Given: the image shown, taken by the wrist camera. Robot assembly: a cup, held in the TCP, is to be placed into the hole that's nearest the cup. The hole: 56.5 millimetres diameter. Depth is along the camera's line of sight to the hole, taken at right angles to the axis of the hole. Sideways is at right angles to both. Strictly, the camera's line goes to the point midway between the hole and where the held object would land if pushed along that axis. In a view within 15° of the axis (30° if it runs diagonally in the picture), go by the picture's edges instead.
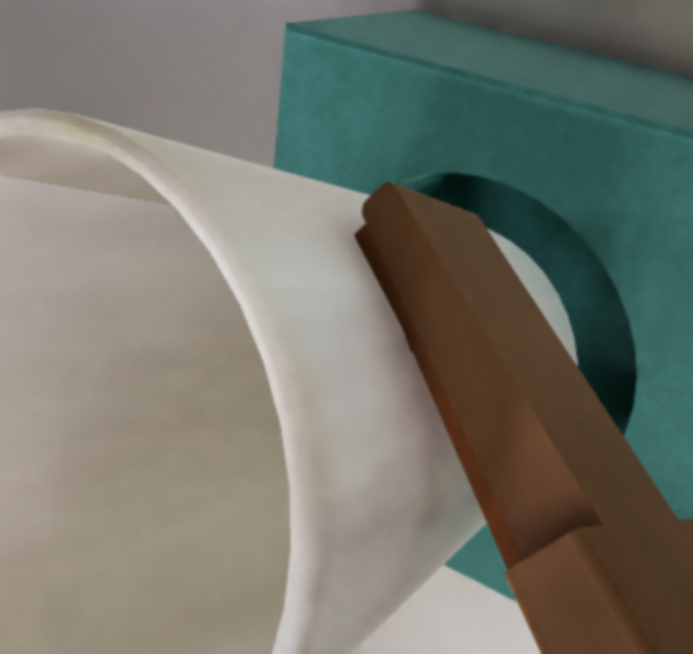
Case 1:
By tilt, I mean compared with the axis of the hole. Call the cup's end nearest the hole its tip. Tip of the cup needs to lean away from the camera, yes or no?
No
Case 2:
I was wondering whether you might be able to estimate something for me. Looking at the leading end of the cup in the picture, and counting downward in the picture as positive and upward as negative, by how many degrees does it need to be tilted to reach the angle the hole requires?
-11°
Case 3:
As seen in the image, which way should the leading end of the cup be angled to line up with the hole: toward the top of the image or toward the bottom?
top
